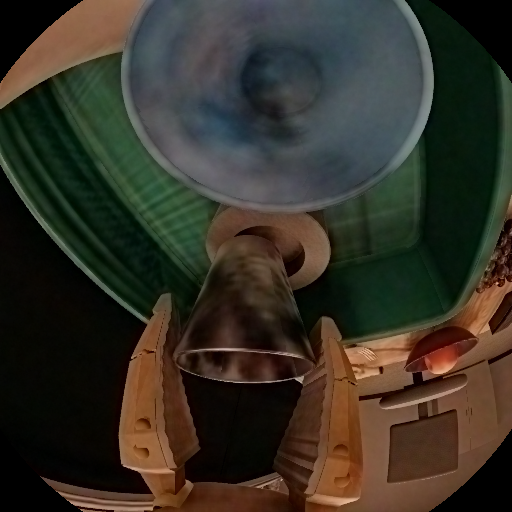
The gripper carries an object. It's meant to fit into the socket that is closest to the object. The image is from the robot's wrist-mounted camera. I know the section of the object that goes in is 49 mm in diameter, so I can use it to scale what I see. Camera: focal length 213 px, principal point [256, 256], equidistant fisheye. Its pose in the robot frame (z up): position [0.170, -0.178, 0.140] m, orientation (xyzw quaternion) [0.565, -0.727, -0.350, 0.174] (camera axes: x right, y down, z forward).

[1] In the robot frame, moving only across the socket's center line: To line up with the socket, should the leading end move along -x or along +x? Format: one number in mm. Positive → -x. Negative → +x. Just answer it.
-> 4.9
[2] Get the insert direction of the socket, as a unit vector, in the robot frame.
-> [0.00, 0.00, -1.00]
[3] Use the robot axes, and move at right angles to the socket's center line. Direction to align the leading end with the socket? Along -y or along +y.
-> -y
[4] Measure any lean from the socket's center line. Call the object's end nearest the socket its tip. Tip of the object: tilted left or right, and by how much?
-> Left by 7°
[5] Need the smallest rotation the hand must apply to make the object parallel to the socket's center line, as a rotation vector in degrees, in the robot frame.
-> [-7, 3, 0]
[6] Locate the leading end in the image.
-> [248, 257]
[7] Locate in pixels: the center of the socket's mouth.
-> [266, 256]
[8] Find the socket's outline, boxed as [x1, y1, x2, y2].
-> [228, 225, 305, 280]
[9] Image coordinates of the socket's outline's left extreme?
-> [228, 249]
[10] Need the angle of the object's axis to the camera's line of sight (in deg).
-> 47°
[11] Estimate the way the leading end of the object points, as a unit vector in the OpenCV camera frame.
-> [0.01, -0.72, 0.69]
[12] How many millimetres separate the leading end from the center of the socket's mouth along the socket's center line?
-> 4.3 mm
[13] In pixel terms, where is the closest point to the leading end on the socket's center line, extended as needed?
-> [265, 260]
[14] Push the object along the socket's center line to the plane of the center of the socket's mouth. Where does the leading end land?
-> [249, 253]
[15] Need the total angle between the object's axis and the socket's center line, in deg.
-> 7°
